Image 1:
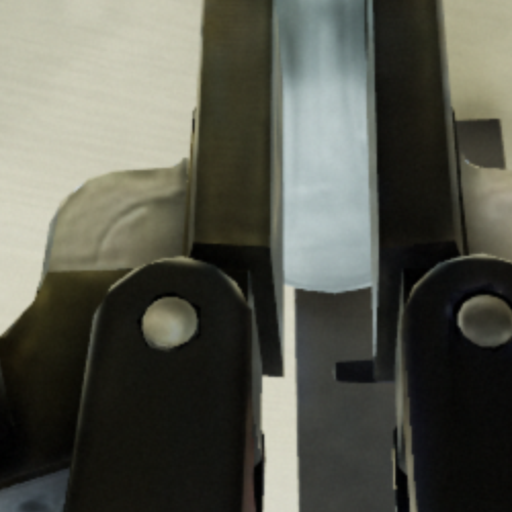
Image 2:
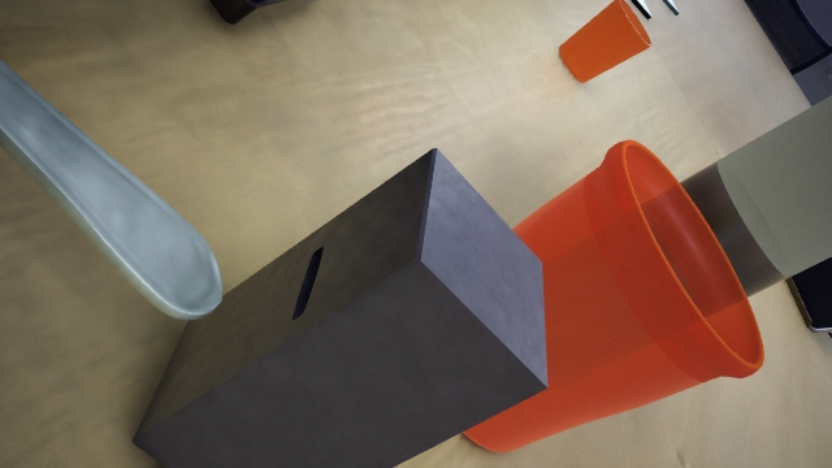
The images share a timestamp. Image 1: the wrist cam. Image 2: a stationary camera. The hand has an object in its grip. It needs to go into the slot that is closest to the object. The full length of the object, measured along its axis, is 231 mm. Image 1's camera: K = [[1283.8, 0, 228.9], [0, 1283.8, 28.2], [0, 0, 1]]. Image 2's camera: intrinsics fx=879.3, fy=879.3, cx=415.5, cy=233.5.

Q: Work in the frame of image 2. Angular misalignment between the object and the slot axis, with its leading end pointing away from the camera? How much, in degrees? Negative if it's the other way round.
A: 2
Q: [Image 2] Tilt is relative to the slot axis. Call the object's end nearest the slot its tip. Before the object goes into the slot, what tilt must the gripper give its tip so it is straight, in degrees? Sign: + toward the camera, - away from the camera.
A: +2°
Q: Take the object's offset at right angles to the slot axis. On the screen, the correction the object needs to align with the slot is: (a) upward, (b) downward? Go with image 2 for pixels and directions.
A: (a) upward
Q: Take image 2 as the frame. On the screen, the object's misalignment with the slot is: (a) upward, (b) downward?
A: (b) downward
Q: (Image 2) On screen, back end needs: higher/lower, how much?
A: Lower, 3°
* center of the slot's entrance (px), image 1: (400, 370)
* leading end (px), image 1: (333, 285)
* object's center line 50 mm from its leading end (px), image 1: (328, 152)
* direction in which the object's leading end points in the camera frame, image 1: [0.08, 0.50, 0.86]
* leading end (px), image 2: (216, 304)
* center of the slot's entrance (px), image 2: (308, 281)
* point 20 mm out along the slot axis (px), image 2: (231, 210)
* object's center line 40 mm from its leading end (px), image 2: (44, 142)
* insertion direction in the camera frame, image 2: [0.65, 0.66, 0.38]
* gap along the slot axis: 10.7 mm
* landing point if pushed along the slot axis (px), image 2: (259, 340)
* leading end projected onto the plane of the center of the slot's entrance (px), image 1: (335, 309)
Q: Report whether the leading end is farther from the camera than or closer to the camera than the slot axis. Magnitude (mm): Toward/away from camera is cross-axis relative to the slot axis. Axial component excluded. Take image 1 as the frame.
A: farther, 9.8 mm
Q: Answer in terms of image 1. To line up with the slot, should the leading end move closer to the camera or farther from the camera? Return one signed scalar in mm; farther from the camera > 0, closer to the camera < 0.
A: -9.8
